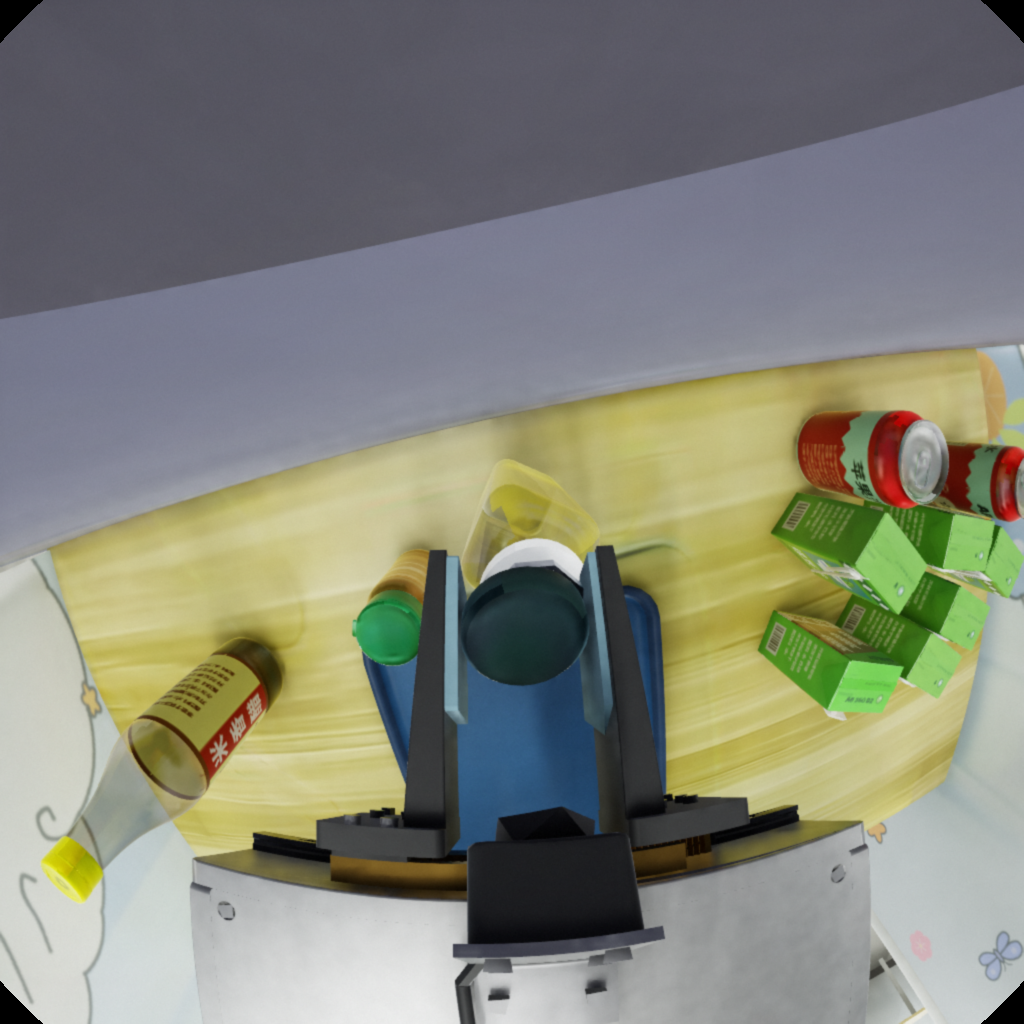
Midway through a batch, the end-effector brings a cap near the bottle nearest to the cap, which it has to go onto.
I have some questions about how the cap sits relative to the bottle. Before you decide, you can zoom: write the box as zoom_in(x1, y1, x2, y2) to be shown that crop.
zoom_in(390, 520, 600, 730)
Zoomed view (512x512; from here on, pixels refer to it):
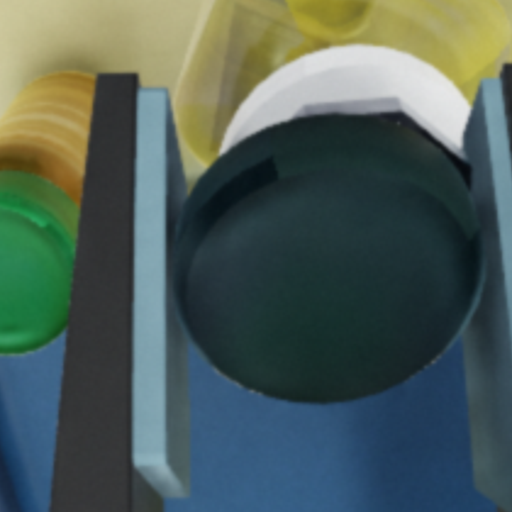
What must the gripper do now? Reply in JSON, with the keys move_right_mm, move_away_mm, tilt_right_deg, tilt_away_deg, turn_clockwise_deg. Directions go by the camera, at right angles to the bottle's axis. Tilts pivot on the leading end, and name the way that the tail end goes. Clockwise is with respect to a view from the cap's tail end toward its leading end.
{"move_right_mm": 4.2, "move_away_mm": -0.2, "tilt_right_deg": 0, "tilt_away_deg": -9, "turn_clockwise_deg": 0}
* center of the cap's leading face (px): (325, 246)
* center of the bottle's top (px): (361, 224)
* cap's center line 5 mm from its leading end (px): (328, 272)
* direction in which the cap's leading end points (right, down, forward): [-0.04, -0.32, 0.95]
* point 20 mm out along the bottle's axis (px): (377, 303)
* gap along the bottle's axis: 4.2 mm
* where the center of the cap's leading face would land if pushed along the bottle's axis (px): (324, 231)
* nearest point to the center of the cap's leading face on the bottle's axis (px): (364, 238)
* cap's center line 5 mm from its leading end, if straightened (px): (327, 265)
